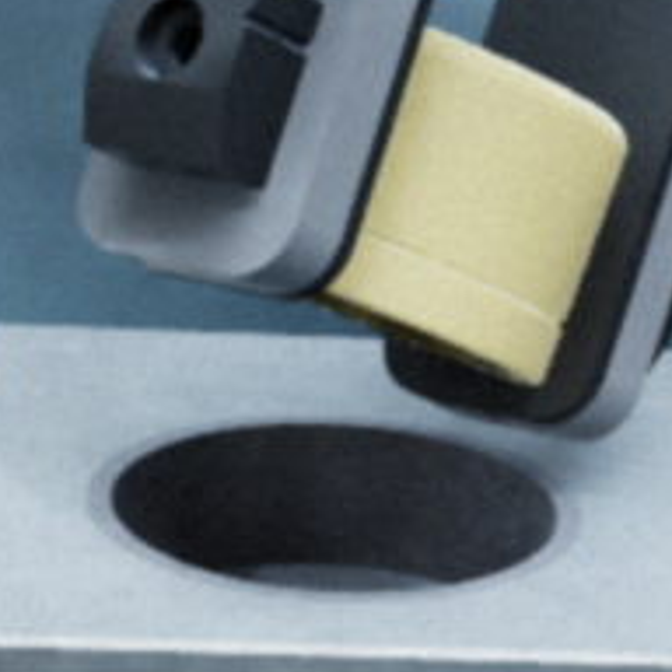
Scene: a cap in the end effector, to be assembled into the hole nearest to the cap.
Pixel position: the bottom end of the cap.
[347, 309]

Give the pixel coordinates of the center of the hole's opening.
[335, 503]

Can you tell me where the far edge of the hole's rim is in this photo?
[340, 424]

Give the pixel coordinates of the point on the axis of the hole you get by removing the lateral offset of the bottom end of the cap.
[347, 306]

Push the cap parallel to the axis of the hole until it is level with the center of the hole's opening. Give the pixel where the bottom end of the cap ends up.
[335, 506]

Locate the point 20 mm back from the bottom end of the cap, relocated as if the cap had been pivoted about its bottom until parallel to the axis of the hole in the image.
[363, 60]

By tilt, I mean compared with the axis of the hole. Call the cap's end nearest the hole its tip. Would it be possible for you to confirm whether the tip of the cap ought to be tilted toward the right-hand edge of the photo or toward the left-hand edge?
It ought to be tilted toward the right-hand edge.

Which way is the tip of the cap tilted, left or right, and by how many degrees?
Left, 19 degrees

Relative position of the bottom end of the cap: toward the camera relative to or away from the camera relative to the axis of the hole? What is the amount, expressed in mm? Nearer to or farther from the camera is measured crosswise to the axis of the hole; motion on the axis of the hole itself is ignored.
Toward, 0.6 mm

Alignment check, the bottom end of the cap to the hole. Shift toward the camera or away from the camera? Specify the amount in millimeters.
Away, 0.6 mm

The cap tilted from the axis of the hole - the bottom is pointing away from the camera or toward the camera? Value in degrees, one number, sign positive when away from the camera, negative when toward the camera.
-22

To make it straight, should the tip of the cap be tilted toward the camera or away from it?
The tip should be tilted 22° away from the camera.

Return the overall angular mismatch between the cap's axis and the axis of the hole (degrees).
29 degrees
